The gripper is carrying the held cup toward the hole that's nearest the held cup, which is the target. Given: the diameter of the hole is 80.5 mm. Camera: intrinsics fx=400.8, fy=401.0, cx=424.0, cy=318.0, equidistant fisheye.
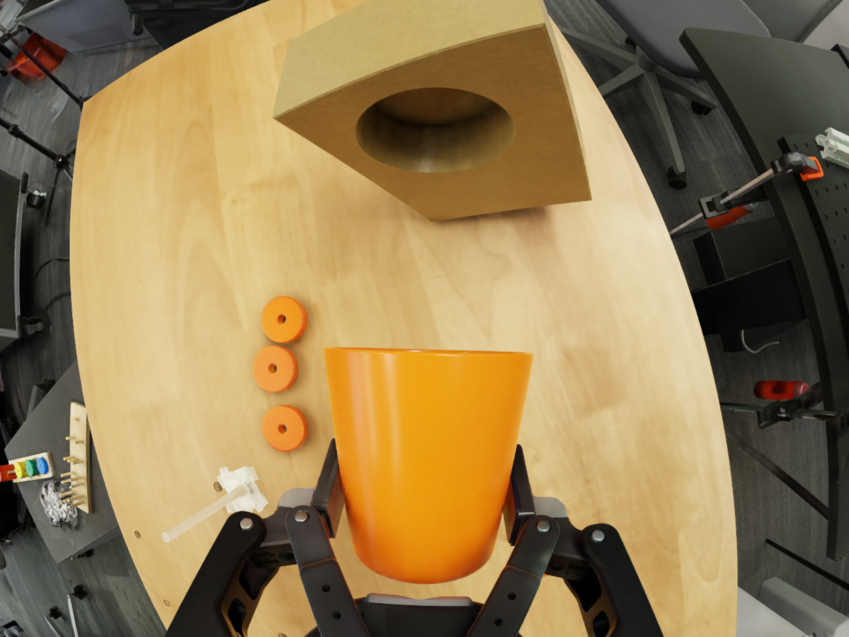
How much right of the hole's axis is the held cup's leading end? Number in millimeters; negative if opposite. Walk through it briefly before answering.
Leading end at [428, 350], hole at [435, 136]
Gap along the axis ≈ 106.8 mm
Pushed straight in, it lands at [428, 108]
Its miss has a component of 6.6 px left
Scale that way ≈ 2.11 px/mm
Offset = 6.6 / 2.11 = 3.1 mm
Answer: -3.1
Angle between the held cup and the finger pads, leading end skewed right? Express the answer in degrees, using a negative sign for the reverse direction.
0
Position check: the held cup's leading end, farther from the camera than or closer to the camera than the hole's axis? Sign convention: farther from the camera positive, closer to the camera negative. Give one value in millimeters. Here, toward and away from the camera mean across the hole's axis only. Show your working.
Leading end at [428, 350], hole at [435, 136]
Gap along the axis ≈ 106.8 mm
Pushed straight in, it lands at [428, 108]
Its miss has a component of 28.4 px closer to the camera
Scale that way ≈ 1.15 px/mm
Offset = 28.4 / 1.15 = 24.7 mm
Answer: -24.7
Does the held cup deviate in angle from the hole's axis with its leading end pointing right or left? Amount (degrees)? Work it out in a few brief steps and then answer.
Leading end at [428, 350]
50 mm back along its center line: [424, 478]
If it were straight, that would be at [428, 479]
The difference has a component of 3.3 px left
At about 2.6 px/mm, that's 3.3 / 2.6 = 1.3 mm
Its tail end leans asin(1.3 / 50) = 1° that way, so its leading end points right
Answer: right, 1°
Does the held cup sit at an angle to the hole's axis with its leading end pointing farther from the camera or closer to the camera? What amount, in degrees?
closer, 3°
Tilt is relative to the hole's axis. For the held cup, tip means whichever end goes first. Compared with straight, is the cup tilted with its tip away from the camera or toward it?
It's tilted with its tip toward the camera.
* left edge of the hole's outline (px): [356, 139]
